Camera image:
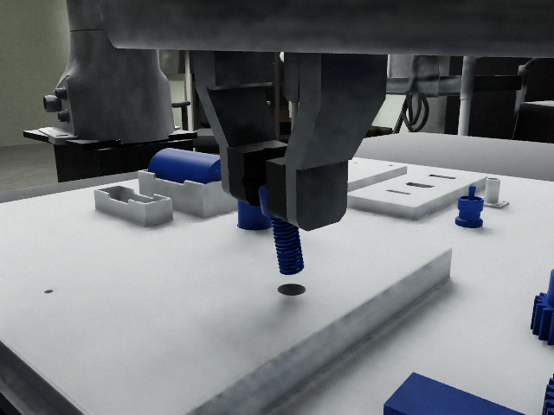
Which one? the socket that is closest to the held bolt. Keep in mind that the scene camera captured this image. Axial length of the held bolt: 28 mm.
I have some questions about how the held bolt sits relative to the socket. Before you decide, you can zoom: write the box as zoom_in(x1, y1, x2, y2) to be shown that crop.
zoom_in(240, 180, 380, 320)
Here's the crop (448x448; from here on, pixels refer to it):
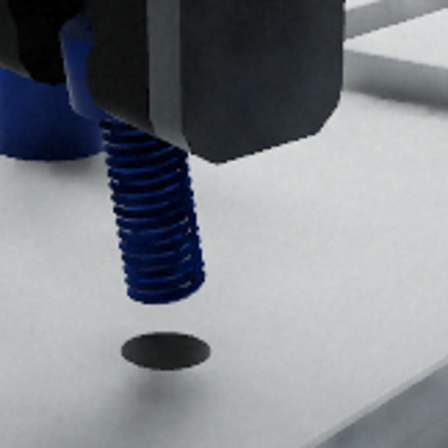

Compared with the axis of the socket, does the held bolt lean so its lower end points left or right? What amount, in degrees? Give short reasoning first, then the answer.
Lower end at [166, 287]
10 mm back along its center line: [152, 196]
If it were straight, that would be at [167, 192]
The difference has a component of 14.7 px left
At about 10.18 px/mm, that's 14.7 / 10.18 = 1.4 mm
Its rear end leans asin(1.4 / 10) = 8° that way, so its lower end points right
So: 8° right

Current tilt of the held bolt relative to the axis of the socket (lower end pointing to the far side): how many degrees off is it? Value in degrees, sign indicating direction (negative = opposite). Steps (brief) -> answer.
If it were straight, the held bolt would be seen about 68° from end-on
It's seen about 64° from end-on
Its rear end leans 68 - 64 = 4° to the near side, so its lower end points to the far side
So: 4

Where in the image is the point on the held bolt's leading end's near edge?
[167, 306]

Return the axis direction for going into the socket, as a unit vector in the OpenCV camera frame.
[0.00, 0.97, 0.26]

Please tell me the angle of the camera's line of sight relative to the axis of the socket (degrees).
66

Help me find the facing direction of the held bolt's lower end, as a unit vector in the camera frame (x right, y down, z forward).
[0.15, 0.94, 0.32]

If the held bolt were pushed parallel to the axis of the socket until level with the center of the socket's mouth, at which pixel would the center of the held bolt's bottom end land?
[166, 352]
